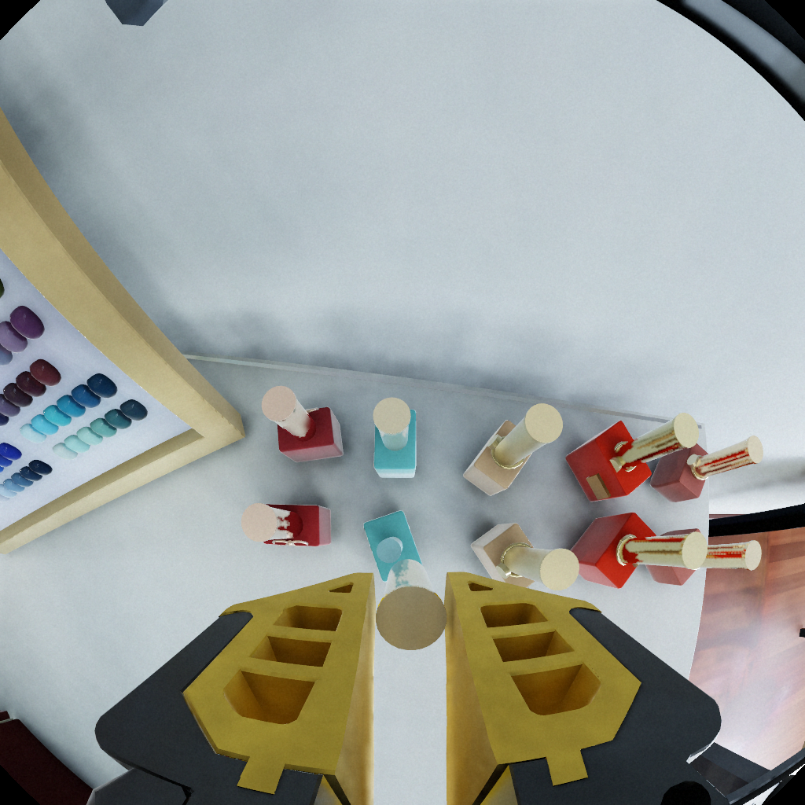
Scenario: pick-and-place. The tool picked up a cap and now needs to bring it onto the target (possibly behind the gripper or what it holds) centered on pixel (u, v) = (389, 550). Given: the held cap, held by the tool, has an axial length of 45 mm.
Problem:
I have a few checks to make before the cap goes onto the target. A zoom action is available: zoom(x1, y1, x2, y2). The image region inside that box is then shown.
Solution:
zoom(370, 530, 470, 630)
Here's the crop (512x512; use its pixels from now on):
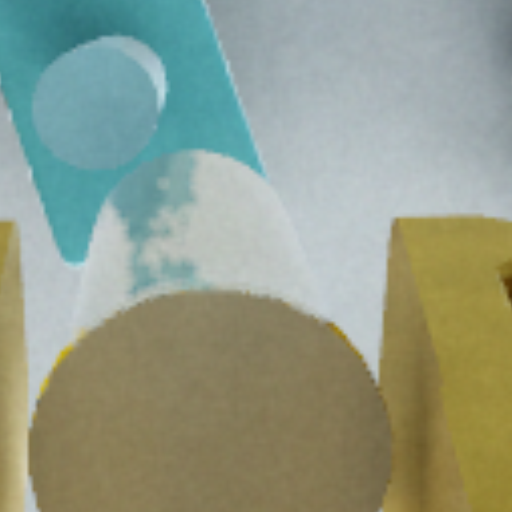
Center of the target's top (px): (96, 108)
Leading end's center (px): (192, 245)
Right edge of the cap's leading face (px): (292, 244)
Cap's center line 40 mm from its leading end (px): (207, 425)
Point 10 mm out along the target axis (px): (89, 116)
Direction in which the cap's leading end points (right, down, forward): [0.00, 0.26, 0.96]
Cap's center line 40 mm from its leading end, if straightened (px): (194, 362)
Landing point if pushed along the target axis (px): (191, 213)
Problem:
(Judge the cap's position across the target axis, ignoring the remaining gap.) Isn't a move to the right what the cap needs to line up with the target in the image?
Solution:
No
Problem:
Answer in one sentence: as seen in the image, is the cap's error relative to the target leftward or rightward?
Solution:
Its error is rightward.
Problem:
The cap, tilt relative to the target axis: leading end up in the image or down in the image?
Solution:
Up
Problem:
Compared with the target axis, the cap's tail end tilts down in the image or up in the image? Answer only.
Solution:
Down
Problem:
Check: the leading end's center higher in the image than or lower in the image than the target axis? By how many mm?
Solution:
Lower, 7.8 mm
